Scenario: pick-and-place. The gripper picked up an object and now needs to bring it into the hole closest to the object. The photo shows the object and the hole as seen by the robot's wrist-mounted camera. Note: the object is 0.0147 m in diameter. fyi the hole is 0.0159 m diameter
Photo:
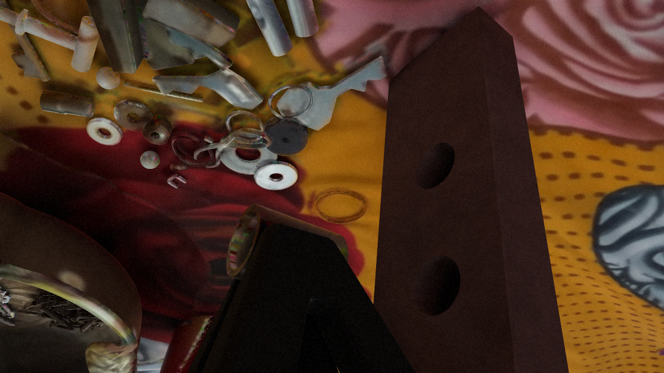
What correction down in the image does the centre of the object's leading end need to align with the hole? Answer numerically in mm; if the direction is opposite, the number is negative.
-5.7

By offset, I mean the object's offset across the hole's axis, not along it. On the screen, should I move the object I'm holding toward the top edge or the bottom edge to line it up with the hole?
top

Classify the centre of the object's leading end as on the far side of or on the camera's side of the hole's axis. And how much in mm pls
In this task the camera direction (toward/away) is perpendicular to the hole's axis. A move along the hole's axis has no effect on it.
camera's side, 3.6 mm

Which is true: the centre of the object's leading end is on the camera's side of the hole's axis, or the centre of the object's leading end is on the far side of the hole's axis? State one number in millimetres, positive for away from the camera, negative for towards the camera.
-3.6

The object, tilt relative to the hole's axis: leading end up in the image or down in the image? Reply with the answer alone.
up

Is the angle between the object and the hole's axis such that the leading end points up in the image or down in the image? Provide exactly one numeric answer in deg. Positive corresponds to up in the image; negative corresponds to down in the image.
+3.3

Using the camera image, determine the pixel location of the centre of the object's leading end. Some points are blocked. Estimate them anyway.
(327, 266)

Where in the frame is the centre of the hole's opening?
(435, 284)

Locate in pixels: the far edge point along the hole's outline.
(415, 277)

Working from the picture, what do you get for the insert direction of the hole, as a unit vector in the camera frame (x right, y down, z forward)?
[0.80, 0.40, 0.44]

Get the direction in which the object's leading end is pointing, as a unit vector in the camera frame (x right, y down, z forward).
[0.82, 0.35, 0.45]

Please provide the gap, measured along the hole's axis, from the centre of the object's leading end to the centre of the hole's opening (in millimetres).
34.0 mm

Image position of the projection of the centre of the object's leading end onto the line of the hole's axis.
(330, 239)

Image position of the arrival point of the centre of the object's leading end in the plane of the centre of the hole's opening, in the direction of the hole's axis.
(437, 309)

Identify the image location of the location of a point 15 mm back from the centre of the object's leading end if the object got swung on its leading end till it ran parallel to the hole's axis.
(267, 242)
